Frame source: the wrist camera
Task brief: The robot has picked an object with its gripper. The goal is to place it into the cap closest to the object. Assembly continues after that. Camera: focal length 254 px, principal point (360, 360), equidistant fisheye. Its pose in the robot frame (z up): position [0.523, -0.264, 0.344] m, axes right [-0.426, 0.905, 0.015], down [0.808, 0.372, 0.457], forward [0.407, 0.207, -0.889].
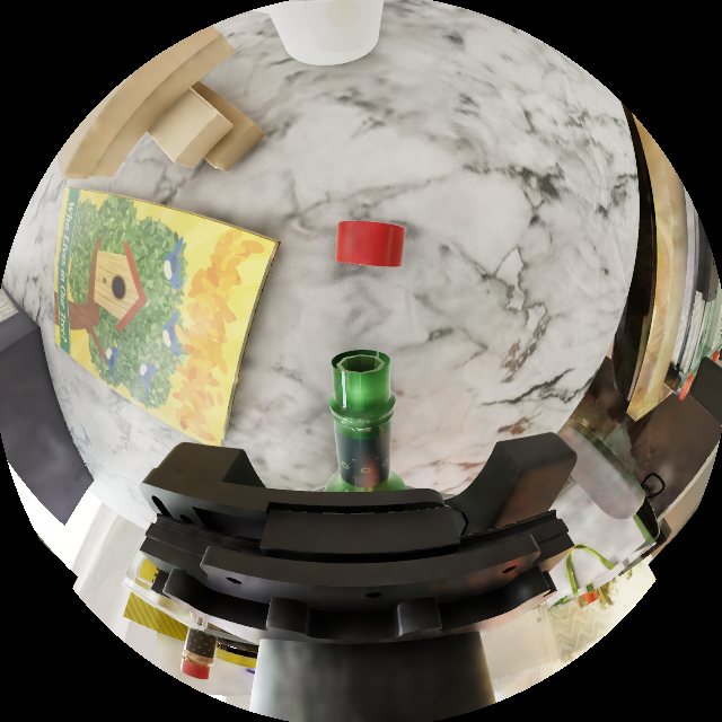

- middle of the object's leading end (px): (360, 360)
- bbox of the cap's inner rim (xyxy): [336, 259, 400, 266]
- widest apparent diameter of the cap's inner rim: 64 px
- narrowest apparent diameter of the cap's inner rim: 5 px
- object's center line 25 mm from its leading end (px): (362, 414)
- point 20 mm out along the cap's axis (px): (363, 315)
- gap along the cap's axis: 35.6 mm
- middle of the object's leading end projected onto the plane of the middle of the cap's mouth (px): (369, 263)
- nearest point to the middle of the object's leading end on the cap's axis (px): (360, 353)

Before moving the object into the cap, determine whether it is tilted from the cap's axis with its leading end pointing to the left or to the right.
left

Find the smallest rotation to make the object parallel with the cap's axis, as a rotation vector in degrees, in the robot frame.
[-1, 4, -6]

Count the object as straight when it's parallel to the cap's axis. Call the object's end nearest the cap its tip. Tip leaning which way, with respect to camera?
Away from the camera.

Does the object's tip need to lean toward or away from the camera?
It needs to lean toward the camera.

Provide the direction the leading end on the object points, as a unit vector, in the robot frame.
[-0.89, -0.45, -0.07]

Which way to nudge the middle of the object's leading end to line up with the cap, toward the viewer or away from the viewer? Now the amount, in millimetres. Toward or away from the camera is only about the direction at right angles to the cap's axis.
Hard to tell from this view: somewhere between 1.0 mm toward and 20.0 mm away. I'd look again from closer, or from another side.
